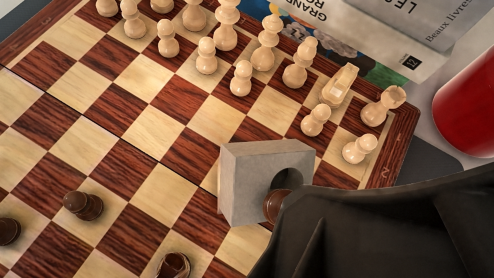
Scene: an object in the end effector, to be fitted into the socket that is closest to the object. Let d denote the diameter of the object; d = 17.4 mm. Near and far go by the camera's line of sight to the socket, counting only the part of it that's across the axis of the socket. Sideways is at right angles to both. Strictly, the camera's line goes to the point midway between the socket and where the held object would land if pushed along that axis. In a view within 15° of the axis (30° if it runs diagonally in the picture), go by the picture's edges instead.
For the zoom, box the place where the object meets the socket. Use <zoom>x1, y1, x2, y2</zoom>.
<zoom>230, 148, 360, 278</zoom>
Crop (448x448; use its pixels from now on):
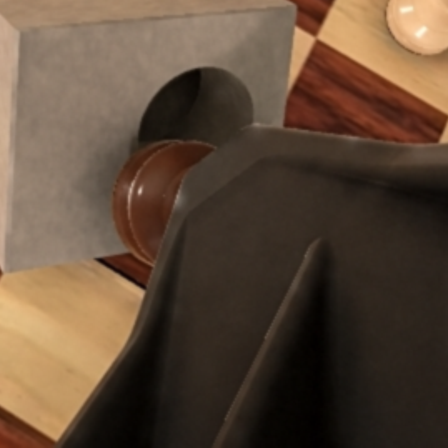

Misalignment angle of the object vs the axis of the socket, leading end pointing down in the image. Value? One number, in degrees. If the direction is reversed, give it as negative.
15

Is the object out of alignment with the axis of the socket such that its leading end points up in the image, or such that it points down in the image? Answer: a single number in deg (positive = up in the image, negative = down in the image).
-15

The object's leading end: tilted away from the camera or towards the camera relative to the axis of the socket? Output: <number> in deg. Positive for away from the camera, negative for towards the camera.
17

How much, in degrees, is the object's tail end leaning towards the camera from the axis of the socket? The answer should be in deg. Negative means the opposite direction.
17
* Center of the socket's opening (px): (197, 128)
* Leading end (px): (169, 203)
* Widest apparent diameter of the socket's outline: 131 px
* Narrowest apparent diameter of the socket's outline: 104 px
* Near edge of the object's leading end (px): (121, 167)
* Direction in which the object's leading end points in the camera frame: [-0.33, 0.12, 0.93]
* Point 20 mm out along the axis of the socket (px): (273, 192)
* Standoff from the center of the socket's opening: 6.3 mm
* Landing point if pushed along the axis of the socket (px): (148, 182)
